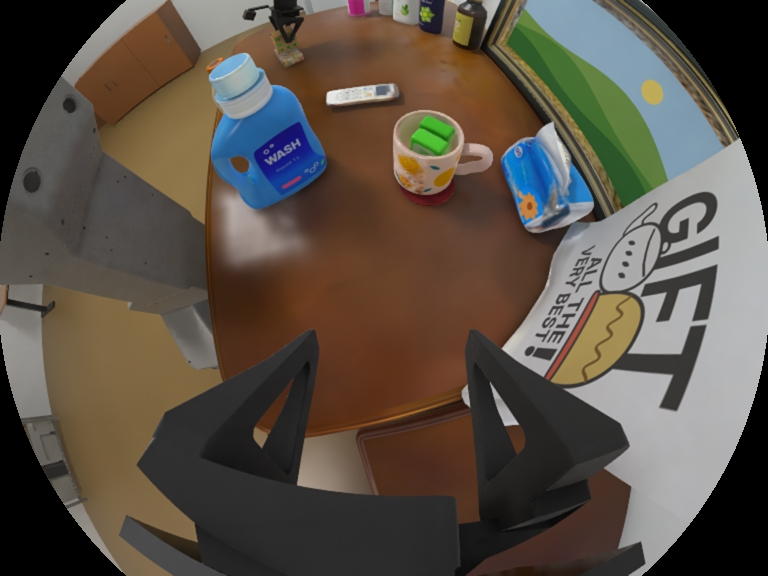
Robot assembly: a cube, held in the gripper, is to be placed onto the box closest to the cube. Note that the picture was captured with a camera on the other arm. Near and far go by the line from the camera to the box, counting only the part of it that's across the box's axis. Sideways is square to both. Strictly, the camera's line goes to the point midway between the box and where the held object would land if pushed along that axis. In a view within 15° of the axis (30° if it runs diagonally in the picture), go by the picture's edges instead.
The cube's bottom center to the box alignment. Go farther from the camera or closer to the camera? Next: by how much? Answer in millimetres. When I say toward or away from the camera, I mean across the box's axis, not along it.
Hard to tell from this view: somewhere between 30.0 mm closer and 0.0 mm. A closer look or another angle would help.
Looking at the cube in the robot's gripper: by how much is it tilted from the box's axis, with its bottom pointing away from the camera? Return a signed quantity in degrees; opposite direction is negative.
-1.9
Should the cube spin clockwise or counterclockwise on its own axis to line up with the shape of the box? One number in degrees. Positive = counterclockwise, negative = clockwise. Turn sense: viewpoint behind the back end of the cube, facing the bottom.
+0.5
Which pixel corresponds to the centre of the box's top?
[287, 51]
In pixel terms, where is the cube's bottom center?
[287, 47]
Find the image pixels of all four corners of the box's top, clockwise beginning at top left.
[273, 49], [291, 42], [302, 53], [282, 61]
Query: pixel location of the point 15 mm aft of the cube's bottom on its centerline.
[285, 42]
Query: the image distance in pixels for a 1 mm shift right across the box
0.4
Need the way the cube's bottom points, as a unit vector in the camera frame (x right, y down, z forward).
[0.05, 0.20, 0.98]
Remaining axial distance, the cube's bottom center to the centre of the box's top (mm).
Can't tell exactly at this size: probably 0 to 18 mm. A closer look would help.
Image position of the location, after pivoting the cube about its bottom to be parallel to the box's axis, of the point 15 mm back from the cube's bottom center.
[285, 43]
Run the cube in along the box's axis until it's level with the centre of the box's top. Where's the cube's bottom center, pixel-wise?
[287, 48]
